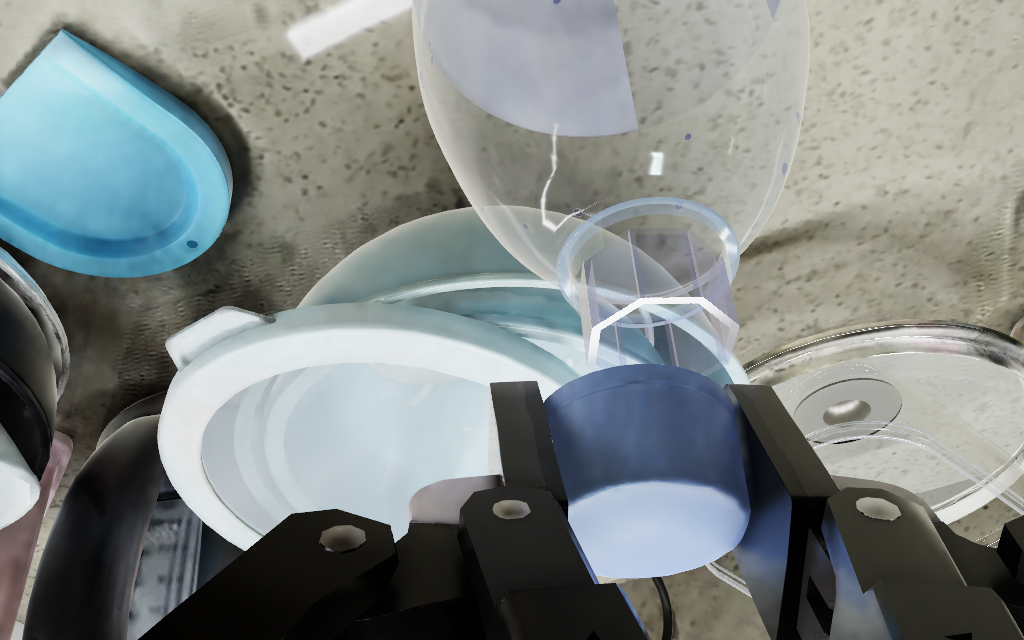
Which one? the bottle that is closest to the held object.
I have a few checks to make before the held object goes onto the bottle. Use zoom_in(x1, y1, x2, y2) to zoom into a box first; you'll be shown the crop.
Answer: zoom_in(420, 230, 780, 590)
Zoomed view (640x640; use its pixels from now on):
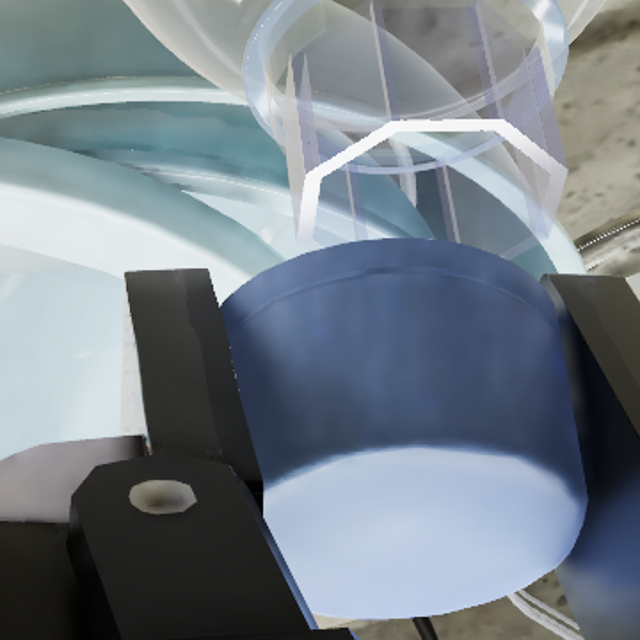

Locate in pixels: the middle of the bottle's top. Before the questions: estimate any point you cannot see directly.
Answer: [430, 207]

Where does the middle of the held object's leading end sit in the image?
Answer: [378, 343]

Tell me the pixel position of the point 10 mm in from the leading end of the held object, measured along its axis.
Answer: [390, 446]

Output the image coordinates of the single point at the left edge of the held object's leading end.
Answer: [203, 366]

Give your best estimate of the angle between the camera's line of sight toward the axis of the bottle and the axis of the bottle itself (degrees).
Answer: 51

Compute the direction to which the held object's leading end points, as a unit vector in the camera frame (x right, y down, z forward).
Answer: [-0.03, -0.77, 0.63]

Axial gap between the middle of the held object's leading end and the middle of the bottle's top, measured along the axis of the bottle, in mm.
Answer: 13.9 mm

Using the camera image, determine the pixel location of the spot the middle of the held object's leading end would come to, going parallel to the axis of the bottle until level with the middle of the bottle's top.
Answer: [360, 216]

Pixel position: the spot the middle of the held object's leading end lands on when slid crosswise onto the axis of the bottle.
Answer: [452, 334]

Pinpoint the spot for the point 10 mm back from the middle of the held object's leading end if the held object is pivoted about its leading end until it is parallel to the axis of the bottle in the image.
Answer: [393, 444]

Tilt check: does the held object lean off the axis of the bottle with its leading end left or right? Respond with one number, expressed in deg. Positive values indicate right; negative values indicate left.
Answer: 1

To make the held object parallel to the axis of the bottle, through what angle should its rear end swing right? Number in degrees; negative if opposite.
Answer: 1

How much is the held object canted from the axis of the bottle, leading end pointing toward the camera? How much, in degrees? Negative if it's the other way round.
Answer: 1
